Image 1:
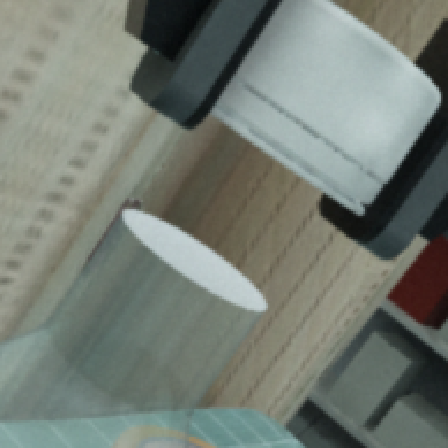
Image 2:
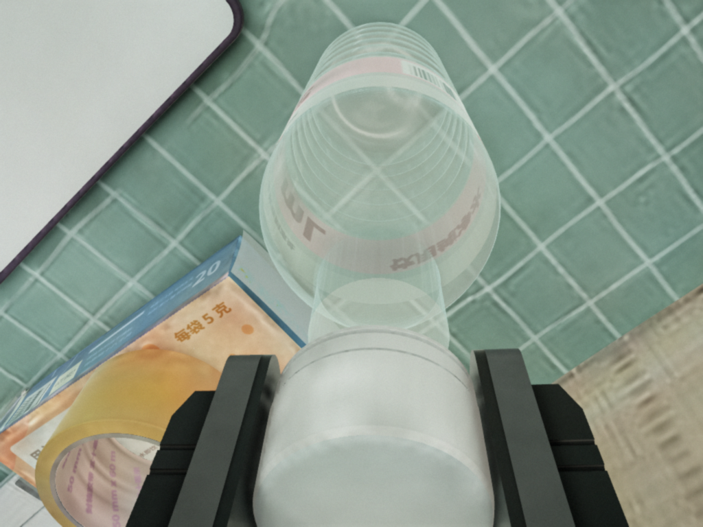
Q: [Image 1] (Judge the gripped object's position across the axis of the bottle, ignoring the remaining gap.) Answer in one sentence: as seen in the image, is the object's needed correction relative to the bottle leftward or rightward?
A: Its needed correction is leftward.

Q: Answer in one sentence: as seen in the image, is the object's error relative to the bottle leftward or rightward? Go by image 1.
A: Its error is rightward.

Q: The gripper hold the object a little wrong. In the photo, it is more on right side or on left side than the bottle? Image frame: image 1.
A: Right side

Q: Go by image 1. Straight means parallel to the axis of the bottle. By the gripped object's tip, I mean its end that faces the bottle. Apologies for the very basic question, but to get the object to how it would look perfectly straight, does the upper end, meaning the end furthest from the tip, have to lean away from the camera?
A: No

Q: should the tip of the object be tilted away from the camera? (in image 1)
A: yes

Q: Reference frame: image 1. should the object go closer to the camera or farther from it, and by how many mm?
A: farther from the camera, 1 mm
